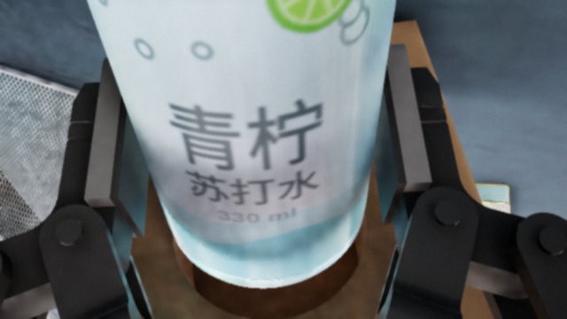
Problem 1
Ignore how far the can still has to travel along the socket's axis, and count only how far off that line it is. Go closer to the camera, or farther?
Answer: Closer.
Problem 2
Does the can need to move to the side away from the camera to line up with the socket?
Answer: No
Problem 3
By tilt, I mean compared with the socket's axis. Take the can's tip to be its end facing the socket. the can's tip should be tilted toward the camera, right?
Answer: no
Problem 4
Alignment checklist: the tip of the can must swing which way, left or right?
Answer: right
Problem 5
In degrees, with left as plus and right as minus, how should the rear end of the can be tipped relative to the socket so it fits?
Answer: +2°
